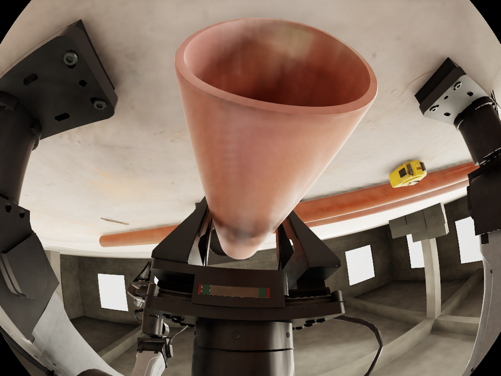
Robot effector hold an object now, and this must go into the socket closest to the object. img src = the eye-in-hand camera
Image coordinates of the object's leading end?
(239, 239)
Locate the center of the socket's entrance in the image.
(222, 240)
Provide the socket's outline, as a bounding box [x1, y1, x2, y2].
[207, 224, 238, 255]
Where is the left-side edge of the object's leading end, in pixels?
(219, 239)
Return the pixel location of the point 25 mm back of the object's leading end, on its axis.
(240, 236)
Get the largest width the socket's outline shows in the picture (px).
31
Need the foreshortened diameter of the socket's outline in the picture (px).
31
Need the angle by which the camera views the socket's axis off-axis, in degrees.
6
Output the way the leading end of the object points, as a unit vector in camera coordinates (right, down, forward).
[-0.09, 0.43, 0.90]
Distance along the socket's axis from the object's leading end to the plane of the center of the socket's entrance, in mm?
Unclear when looking along the axis: roughly 79 to 119 mm. A look from the side would help.
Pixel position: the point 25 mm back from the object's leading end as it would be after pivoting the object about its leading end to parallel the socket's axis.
(240, 238)
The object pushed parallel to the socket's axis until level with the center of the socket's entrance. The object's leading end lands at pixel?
(238, 244)
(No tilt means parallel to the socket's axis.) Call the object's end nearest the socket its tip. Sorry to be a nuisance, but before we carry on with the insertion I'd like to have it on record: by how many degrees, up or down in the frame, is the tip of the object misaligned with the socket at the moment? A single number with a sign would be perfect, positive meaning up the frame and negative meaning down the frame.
-6°
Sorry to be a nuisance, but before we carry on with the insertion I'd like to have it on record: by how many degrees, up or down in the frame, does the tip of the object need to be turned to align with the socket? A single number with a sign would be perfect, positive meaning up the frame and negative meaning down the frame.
+6°
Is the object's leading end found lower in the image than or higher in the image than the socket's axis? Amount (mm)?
6.9 mm lower
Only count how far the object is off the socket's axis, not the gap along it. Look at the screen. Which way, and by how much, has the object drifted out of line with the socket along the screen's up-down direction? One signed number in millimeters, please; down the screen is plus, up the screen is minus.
+6.9 mm
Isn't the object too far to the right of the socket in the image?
Yes
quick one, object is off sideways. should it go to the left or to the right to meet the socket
to the left
